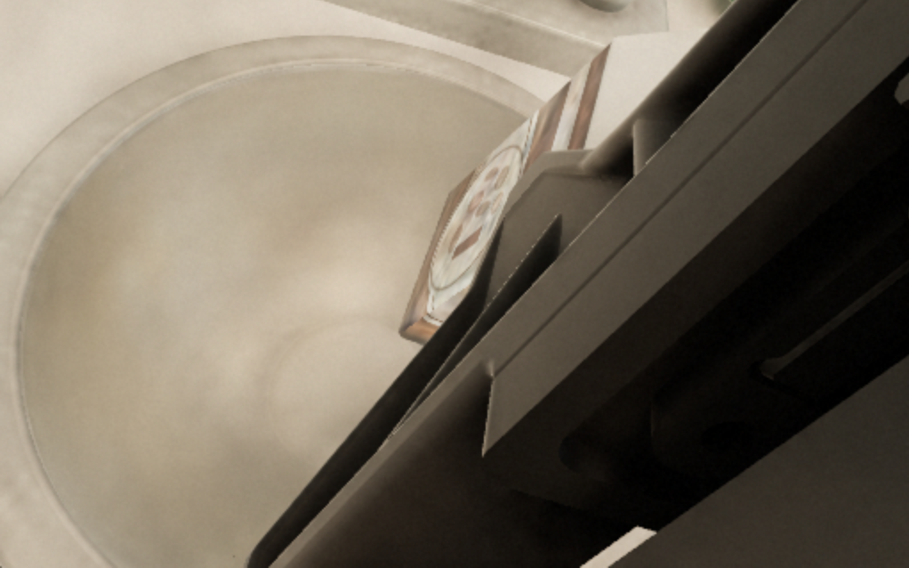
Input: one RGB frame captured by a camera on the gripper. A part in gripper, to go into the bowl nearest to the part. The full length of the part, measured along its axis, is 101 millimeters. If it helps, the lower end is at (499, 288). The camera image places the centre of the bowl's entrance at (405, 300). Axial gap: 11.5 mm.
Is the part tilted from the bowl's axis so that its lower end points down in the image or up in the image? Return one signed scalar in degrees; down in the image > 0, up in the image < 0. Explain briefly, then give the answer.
Lower end at (499, 288)
10 mm back along its center line: (519, 275)
If it were straight, that would be at (515, 270)
The difference has a component of 4.3 px down in the image
At about 3.93 px/mm, that's 4.3 / 3.93 = 1.1 mm
Its upper end leans asin(1.1 / 10) = 6° that way, so its lower end points up in the image
Final answer: -6
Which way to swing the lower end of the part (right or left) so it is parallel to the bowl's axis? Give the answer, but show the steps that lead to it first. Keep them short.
Lower end at (499, 288)
10 mm back along its center line: (519, 275)
If it were straight, that would be at (515, 270)
The difference has a component of 5.3 px right
At about 4.34 px/mm, that's 5.3 / 4.34 = 1.2 mm
Its upper end leans asin(1.2 / 10) = 7° that way, so its lower end points left
Final answer: Right
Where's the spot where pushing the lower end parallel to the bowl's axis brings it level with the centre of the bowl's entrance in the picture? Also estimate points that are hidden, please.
(483, 309)
